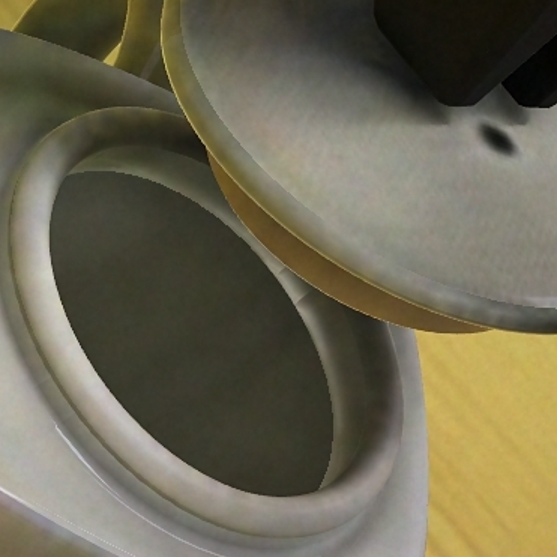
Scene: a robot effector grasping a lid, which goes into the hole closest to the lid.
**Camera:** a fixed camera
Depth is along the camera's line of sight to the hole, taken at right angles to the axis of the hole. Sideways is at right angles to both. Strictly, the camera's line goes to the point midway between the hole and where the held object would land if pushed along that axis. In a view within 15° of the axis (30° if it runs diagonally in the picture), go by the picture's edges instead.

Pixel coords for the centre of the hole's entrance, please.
x=219, y=309
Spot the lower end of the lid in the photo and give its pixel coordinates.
x=371, y=203
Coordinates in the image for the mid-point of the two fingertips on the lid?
x=457, y=69
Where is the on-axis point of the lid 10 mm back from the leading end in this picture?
x=418, y=130
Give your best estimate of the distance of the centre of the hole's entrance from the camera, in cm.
48.4 cm
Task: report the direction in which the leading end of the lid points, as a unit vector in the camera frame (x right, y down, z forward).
[-0.40, 0.72, 0.56]
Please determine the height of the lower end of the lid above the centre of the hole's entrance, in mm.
15
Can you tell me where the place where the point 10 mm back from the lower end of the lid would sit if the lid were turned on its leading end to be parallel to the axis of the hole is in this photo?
x=438, y=151
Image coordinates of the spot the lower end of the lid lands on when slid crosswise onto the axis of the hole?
x=315, y=235
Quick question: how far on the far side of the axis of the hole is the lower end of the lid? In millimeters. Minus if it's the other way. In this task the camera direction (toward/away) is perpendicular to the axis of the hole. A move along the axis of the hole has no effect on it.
+10
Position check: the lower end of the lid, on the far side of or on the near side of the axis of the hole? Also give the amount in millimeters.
10 mm to the far side
